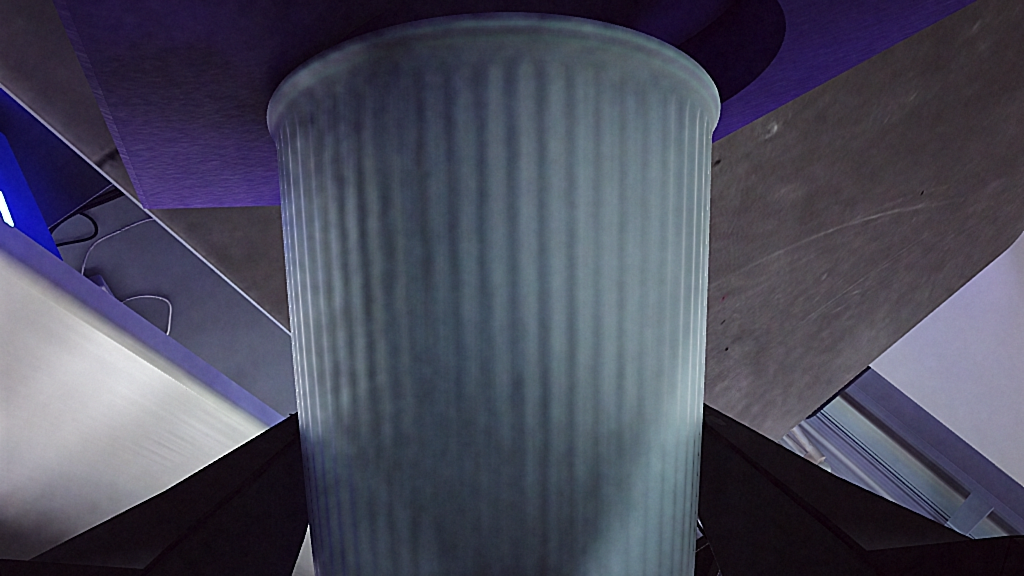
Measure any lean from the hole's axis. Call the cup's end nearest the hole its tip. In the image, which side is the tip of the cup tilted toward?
Right

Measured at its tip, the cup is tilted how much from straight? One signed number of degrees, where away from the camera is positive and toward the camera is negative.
+4°

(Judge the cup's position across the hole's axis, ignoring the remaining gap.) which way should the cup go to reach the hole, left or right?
right

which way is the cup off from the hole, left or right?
left

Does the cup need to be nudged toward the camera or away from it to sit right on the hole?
Away from it
